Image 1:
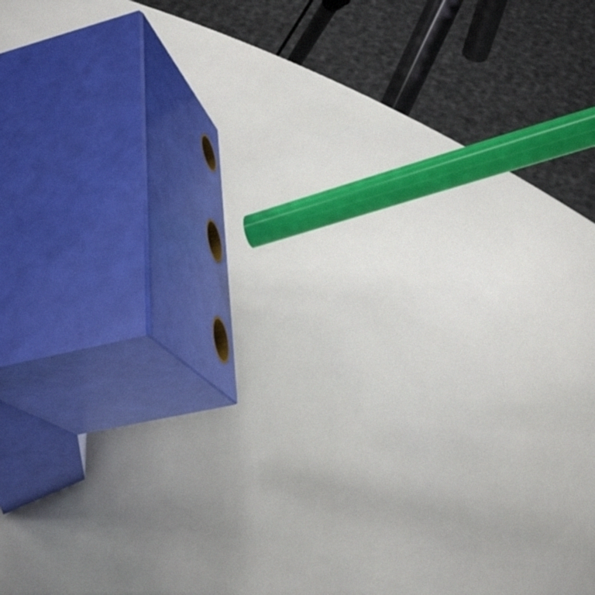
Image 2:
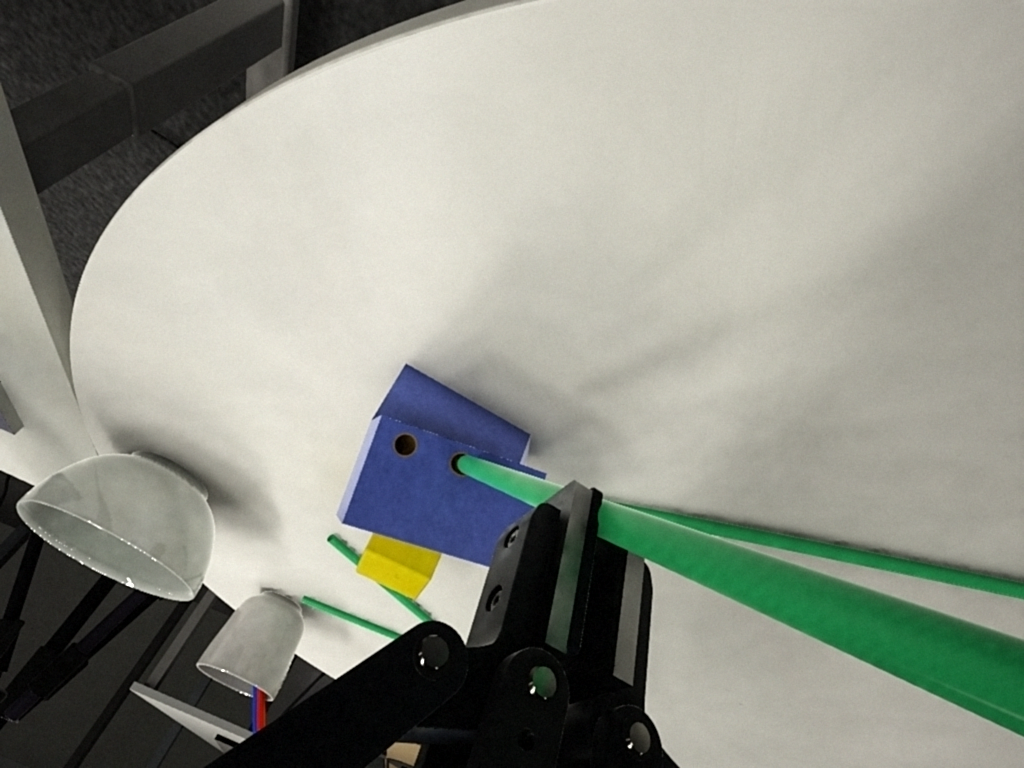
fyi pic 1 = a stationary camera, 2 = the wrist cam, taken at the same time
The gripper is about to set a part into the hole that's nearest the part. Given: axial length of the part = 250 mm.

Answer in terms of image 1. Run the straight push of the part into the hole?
Not yet. Swing the part's back end 3° down in the image and 4° away from the camera, pivoting on its leading end. Then slide it straight in.
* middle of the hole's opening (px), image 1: [214, 240]
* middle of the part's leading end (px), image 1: [249, 231]
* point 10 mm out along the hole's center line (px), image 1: [252, 231]
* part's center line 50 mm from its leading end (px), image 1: [446, 173]
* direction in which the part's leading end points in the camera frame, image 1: [-0.93, 0.24, 0.28]
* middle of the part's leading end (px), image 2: [467, 464]
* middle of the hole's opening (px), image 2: [462, 464]
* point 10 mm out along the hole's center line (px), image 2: [467, 464]
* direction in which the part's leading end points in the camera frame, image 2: [-0.30, 0.04, 0.95]
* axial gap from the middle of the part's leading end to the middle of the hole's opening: 9.5 mm
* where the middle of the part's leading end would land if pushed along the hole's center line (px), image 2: [461, 464]
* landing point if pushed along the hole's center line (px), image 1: [214, 240]
